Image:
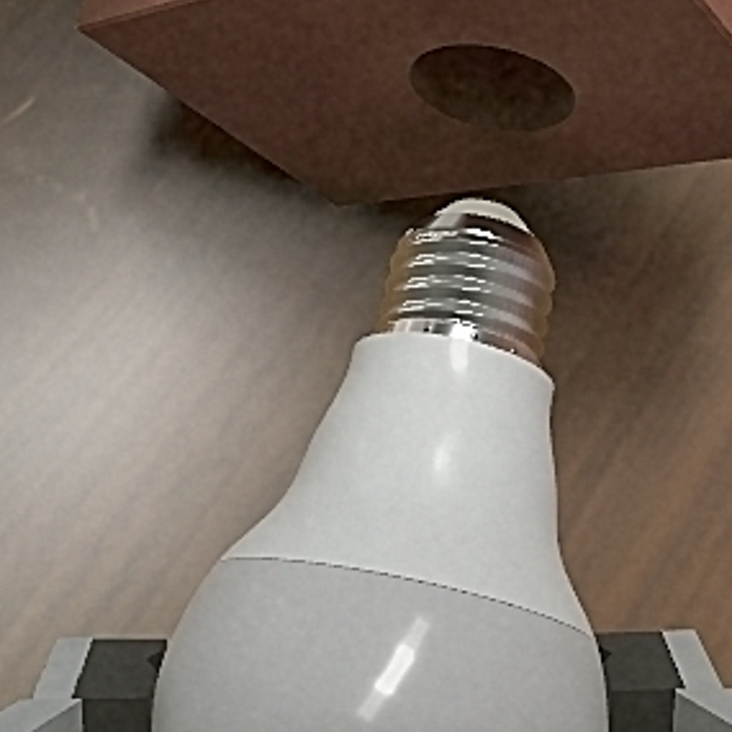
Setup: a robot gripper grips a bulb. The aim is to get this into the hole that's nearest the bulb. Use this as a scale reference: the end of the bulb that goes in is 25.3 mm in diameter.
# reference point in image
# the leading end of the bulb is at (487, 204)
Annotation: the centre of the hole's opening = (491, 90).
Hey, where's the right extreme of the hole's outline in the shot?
(574, 107)
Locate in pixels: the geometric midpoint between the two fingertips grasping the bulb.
(380, 673)
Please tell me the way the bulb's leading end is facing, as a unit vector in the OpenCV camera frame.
[0.19, -0.90, 0.40]
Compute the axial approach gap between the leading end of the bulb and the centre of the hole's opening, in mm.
17
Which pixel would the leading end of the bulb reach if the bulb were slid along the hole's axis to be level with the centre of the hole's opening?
(506, 109)
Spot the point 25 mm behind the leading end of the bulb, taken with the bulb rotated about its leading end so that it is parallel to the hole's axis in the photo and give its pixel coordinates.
(456, 356)
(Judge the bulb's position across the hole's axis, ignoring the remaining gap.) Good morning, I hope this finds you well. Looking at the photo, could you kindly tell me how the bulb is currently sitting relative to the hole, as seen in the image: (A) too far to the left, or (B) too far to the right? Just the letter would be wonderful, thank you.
B
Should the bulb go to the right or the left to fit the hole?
It should go to the left.
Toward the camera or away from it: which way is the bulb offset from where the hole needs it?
Away
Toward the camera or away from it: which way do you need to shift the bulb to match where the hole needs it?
Toward
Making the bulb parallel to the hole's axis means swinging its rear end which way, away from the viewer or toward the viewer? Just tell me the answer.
Away
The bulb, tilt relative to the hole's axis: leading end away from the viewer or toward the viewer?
Away
